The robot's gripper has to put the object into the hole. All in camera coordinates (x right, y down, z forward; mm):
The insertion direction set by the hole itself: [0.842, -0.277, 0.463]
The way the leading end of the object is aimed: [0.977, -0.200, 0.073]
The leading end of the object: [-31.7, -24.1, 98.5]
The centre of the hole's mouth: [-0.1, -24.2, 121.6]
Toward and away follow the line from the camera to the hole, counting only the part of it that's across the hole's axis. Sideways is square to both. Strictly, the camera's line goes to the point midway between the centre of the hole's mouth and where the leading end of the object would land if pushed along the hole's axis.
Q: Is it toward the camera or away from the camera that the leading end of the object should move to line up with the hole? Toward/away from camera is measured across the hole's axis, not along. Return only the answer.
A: away

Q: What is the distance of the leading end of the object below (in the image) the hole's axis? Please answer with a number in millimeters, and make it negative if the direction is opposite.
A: -11.2

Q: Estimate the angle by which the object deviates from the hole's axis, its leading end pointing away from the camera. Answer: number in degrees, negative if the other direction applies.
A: -24.3
